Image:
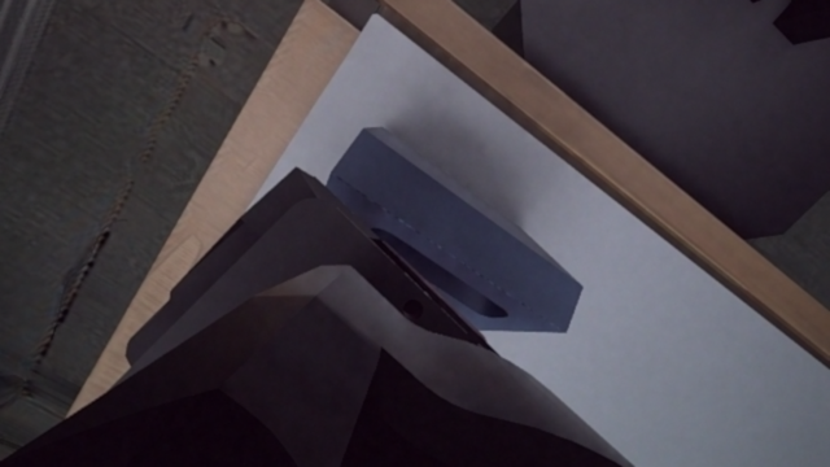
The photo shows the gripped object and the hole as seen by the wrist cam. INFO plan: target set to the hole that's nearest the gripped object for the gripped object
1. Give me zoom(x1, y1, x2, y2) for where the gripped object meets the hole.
zoom(330, 160, 600, 430)
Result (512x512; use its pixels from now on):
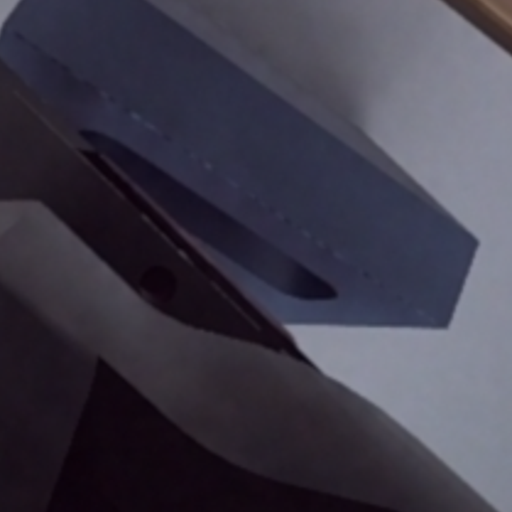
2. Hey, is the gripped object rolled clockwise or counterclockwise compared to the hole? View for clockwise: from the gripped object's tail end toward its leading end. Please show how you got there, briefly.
Across its leading end, its midline runs from (87, 154) to (286, 342)
Matched to the hole, that would run from (88, 153) to (283, 343)
So it's rolled about 2° counterclockwise
Answer: Counterclockwise
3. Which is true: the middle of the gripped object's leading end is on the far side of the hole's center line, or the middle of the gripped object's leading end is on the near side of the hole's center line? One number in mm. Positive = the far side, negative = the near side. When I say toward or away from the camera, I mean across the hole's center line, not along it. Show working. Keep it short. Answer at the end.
Leading end at (187, 249), hole at (202, 220)
Gap along the axis ≈ 8.5 mm
Pushed straight in, it lands at (203, 221)
Its miss has a component of 0.0 px to the far side
Scale that way ≈ 1.18 px/mm
Offset = 0.0 / 1.18 = 0.0 mm
Answer: 0.0
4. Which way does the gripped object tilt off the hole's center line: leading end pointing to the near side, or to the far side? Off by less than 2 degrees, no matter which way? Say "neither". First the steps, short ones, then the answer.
If it were straight, the gripped object would be seen about 75° from end-on
It's seen about 68° from end-on
Its tail end leans 75 - 68 = 7° to the near side, so its leading end points to the far side
Answer: Far side
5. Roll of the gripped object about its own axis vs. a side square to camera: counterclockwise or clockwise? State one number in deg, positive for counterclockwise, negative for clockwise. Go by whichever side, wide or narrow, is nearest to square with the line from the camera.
-12
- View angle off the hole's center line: 72 degrees
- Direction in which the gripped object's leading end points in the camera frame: [0.59, -0.66, 0.46]
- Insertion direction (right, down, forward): [0.47, -0.80, 0.36]
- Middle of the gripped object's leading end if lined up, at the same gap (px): (186, 249)
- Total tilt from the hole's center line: 12 degrees
